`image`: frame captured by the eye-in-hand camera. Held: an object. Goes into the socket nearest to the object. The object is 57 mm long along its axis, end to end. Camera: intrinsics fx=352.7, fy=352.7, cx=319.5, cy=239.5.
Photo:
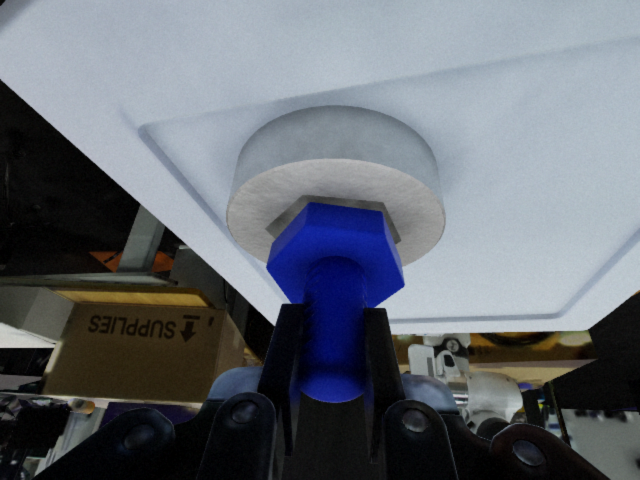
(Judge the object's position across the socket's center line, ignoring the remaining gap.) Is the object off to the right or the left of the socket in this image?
The right

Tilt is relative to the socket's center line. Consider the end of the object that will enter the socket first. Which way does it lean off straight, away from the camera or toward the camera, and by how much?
Away from the camera, 19°

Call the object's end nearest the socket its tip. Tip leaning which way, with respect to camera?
Away from the camera.

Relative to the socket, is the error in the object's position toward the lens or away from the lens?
Toward the lens
